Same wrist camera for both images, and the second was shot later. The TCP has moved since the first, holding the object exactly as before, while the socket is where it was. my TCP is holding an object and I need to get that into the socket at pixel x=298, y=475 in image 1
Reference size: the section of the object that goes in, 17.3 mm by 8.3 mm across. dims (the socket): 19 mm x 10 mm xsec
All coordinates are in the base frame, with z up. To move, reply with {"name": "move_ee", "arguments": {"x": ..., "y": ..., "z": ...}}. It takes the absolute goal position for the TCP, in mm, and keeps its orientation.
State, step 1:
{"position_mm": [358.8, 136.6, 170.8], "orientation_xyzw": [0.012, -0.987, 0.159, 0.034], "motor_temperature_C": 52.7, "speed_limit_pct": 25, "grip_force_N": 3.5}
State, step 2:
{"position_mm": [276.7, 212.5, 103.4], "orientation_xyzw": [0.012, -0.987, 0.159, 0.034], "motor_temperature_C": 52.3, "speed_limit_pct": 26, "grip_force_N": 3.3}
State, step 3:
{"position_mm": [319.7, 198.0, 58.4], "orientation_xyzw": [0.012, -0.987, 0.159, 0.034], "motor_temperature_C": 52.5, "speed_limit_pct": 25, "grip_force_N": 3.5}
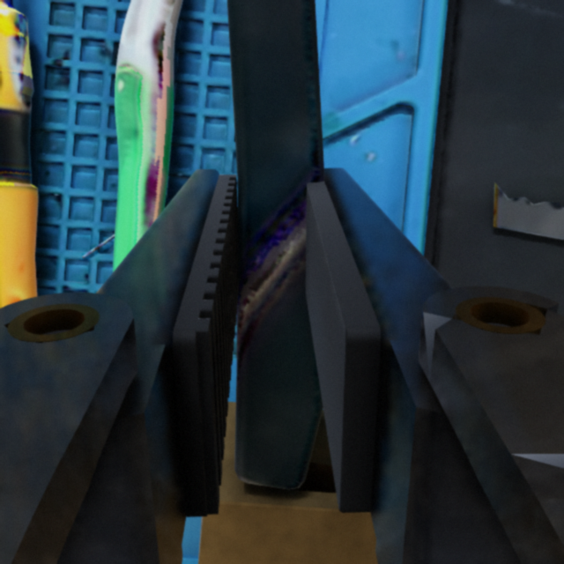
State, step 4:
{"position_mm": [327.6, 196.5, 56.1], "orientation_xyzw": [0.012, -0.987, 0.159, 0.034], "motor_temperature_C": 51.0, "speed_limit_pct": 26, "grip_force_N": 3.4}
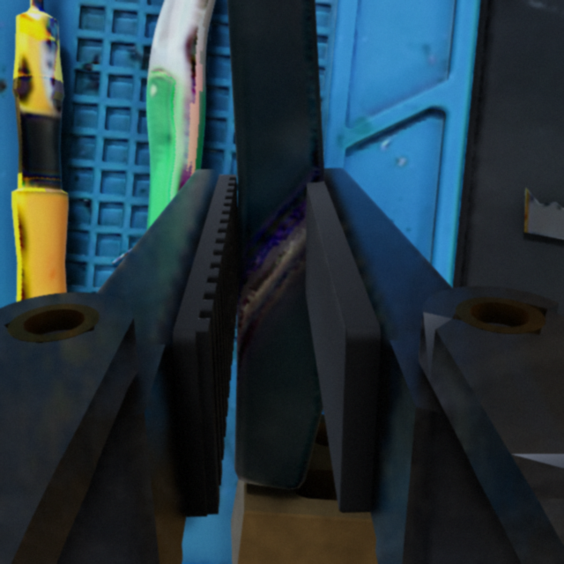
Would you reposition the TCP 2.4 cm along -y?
{"name": "move_ee", "arguments": {"x": 327.6, "y": 172.5, "z": 56.1}}
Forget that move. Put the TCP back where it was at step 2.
{"name": "move_ee", "arguments": {"x": 276.7, "y": 212.5, "z": 103.4}}
